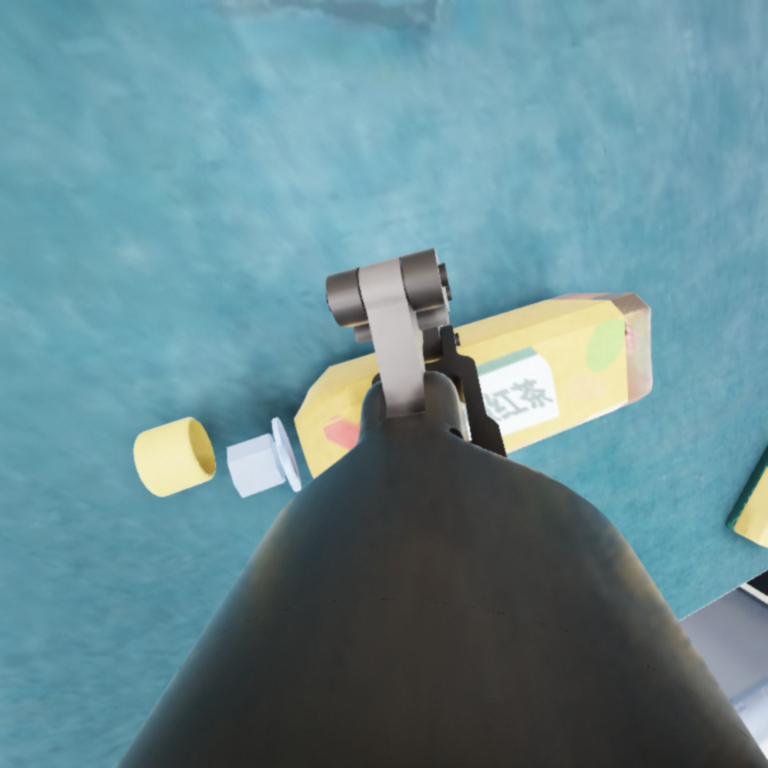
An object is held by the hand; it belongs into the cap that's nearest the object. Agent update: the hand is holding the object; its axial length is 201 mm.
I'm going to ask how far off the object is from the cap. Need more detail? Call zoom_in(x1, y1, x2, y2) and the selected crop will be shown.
zoom_in(120, 350, 390, 620)
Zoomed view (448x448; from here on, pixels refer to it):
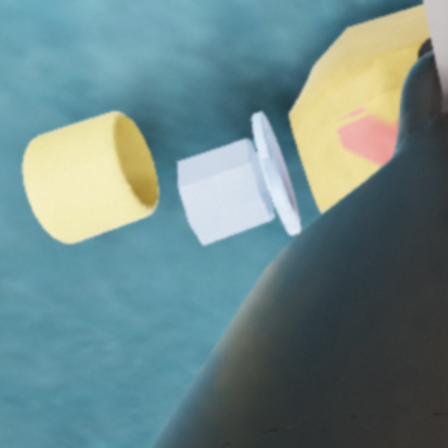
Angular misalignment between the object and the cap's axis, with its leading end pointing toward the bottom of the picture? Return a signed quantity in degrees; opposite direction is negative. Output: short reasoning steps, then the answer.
Leading end at (194, 202)
50 mm back along its center line: (375, 138)
If it were straight, that would be at (374, 136)
The difference has a component of 2.4 px toward the bottom of the picture
At about 3.6 px/mm, that's 2.4 / 3.6 = 0.7 mm
Its back end leans asin(0.7 / 50) = 1° that way, so its leading end points toward the top of the picture
Answer: -1
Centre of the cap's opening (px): (137, 161)
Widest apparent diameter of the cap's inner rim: 96 px
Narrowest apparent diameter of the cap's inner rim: 31 px
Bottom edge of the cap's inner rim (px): (152, 207)
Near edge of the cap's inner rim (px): (120, 164)
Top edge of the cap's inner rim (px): (122, 115)
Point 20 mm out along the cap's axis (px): (212, 135)
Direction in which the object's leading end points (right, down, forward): [-0.93, 0.31, -0.21]
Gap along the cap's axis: 10.8 mm
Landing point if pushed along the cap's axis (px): (151, 217)
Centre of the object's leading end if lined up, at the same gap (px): (178, 146)
